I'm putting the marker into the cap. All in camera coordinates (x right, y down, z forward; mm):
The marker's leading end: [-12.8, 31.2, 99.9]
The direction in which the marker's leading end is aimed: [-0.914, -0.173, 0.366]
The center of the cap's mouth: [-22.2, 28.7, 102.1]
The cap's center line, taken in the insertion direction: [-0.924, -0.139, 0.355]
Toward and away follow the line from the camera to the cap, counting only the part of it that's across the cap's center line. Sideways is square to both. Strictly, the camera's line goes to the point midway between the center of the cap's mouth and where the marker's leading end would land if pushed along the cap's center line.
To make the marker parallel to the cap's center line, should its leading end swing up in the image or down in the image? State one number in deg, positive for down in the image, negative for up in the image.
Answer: 2
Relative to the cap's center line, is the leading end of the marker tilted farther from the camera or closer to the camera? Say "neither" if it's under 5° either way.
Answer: neither
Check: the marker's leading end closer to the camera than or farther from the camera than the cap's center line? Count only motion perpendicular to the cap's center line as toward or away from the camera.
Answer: Farther
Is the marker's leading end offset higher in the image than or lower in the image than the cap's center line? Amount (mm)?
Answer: 1 mm lower
